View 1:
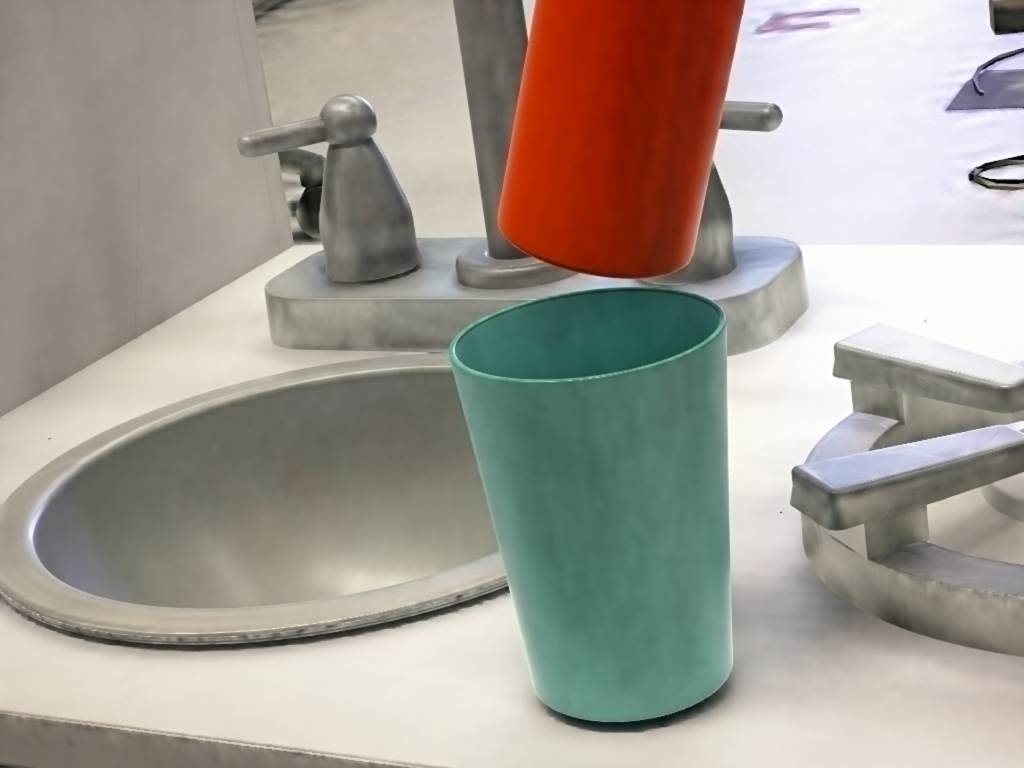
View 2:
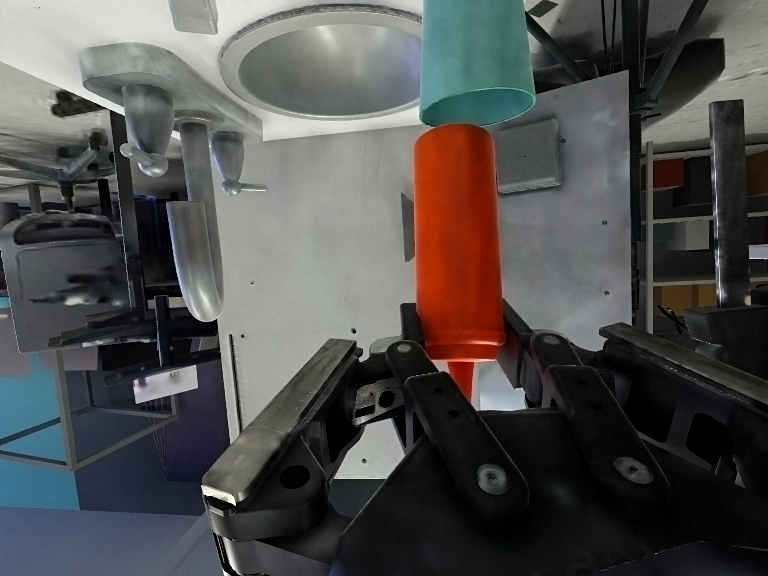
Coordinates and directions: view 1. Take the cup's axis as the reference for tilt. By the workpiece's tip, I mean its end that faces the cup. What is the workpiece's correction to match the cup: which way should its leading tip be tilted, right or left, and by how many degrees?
Right, 17 degrees
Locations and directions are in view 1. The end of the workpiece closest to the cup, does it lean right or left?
It leans left.
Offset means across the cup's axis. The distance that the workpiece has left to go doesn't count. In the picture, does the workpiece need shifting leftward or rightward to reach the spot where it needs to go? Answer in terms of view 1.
It needs shifting leftward.
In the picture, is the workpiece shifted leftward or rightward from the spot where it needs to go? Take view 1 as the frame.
It's shifted rightward.
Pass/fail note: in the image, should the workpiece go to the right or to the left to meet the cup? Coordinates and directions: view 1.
To the left
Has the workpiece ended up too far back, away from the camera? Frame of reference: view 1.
Yes
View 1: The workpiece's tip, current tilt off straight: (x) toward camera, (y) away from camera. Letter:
y
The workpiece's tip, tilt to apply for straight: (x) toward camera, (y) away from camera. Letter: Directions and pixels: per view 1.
x
